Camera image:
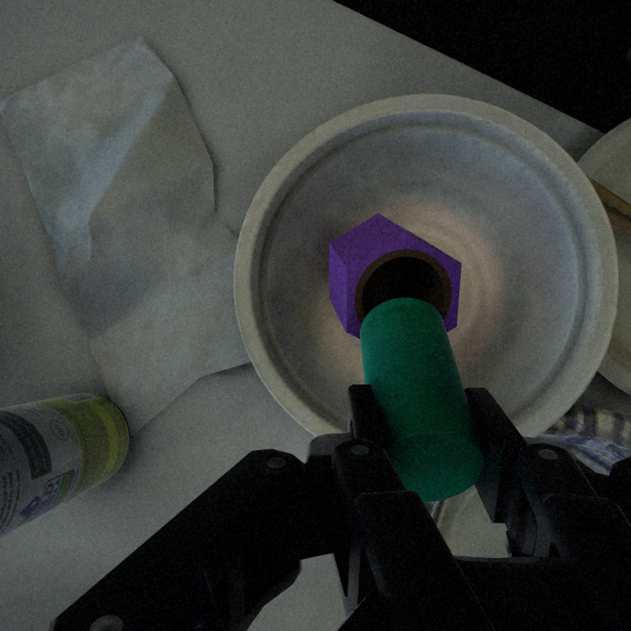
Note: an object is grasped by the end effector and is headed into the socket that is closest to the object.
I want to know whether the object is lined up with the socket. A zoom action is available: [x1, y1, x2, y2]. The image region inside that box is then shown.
[190, 180, 560, 550]
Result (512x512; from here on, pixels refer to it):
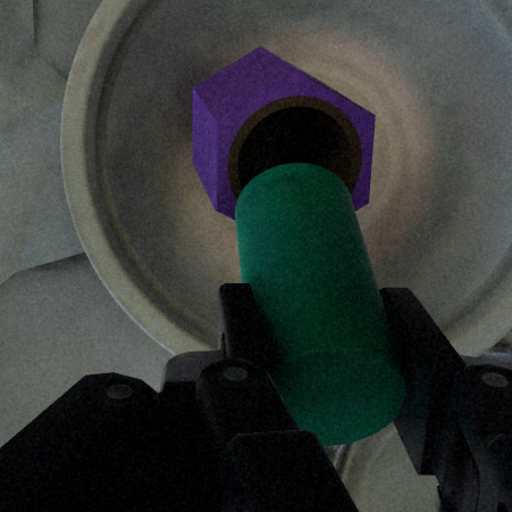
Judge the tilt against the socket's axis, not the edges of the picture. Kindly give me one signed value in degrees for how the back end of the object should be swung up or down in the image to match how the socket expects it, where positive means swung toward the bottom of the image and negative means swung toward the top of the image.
-18°
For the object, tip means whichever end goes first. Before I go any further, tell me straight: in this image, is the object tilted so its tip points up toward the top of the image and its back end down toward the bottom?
Yes
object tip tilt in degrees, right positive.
6
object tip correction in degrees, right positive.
-6
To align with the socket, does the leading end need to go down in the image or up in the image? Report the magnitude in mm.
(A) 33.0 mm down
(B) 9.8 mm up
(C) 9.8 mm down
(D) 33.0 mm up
B
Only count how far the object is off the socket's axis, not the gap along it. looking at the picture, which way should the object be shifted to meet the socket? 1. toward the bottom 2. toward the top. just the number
2
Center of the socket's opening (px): [295, 163]
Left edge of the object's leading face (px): [234, 208]
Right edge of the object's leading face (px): [350, 211]
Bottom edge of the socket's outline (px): [292, 218]
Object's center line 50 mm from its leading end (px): [323, 363]
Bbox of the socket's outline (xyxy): [237, 106, 351, 218]
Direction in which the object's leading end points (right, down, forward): [0.00, -0.60, 0.80]
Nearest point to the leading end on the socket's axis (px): [303, 172]
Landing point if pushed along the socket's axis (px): [285, 199]
